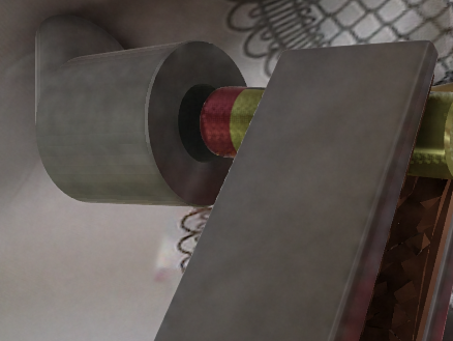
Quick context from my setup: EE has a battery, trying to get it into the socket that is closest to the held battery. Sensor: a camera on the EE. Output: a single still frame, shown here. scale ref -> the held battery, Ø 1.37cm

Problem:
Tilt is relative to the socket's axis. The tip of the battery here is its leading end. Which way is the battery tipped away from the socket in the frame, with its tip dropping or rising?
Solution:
rising
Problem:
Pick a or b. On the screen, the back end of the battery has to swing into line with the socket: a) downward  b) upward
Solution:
b
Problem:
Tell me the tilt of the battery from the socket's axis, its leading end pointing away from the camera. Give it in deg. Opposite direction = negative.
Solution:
-1
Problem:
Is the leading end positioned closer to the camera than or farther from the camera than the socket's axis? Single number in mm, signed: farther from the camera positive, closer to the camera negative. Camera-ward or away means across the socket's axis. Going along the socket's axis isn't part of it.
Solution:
-5
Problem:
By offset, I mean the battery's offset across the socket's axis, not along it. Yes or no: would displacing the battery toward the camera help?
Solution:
No
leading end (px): [213, 120]
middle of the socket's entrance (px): [204, 122]
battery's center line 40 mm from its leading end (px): [405, 132]
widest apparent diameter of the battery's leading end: 60 px
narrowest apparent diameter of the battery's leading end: 37 px
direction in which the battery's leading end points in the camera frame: [-0.72, -0.03, 0.70]
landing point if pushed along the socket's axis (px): [187, 122]
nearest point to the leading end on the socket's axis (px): [230, 121]
